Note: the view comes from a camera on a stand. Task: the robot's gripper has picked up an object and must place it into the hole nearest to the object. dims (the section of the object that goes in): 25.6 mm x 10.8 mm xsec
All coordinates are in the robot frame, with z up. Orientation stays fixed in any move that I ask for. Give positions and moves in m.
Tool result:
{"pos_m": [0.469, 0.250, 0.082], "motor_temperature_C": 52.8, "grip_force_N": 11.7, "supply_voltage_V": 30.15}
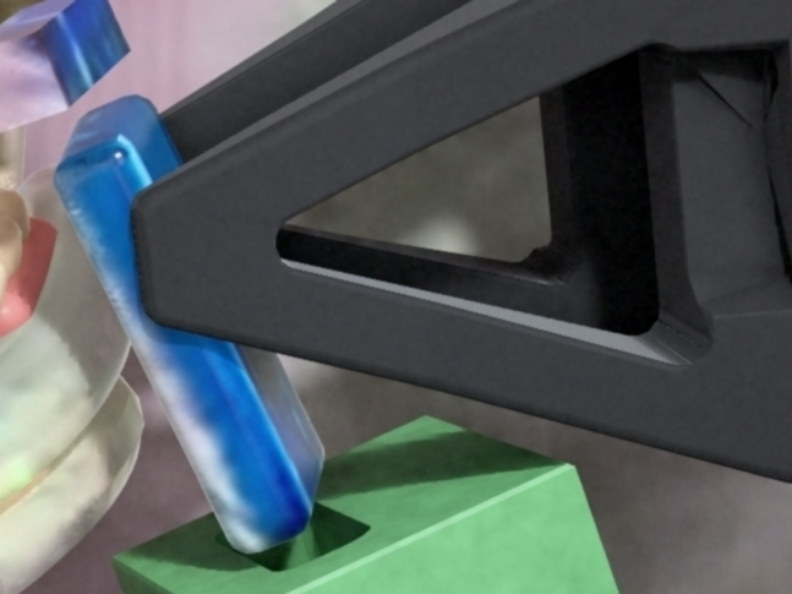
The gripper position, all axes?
[0.469, 0.250, 0.082]
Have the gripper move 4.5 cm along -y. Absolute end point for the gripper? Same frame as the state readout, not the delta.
[0.469, 0.205, 0.082]
